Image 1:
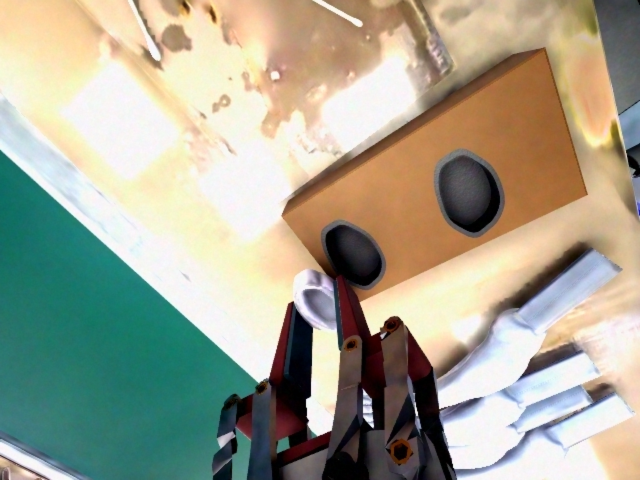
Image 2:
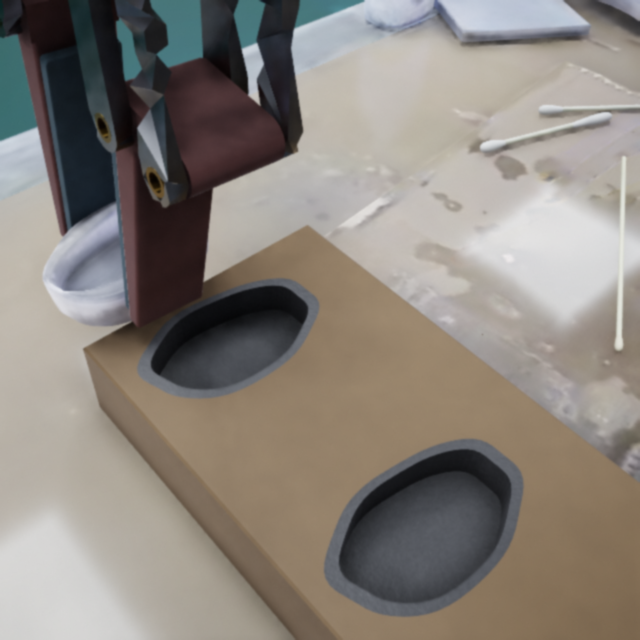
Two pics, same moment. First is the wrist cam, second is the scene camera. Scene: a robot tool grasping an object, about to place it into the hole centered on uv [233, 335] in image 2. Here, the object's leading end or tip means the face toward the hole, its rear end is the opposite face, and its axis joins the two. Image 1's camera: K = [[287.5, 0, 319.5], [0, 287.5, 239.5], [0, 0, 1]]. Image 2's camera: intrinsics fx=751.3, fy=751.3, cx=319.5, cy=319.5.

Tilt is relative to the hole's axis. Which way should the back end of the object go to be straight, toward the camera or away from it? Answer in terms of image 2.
Away from the camera, by 8°.
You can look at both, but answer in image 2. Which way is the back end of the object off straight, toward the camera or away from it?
Toward the camera, by 8°.
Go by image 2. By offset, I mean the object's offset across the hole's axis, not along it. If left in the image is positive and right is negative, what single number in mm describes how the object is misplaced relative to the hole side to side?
+25 mm
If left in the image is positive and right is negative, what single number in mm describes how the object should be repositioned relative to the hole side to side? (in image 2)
-25 mm
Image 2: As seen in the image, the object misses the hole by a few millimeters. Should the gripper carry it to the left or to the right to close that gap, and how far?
To the right, 25 mm
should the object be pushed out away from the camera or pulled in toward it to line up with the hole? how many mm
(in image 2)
pulled in toward the camera, 23 mm
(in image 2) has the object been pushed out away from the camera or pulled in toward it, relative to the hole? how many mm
pushed out away from the camera, 23 mm
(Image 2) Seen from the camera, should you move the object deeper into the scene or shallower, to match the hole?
Shallower
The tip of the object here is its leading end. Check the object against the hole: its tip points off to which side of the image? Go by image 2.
Right
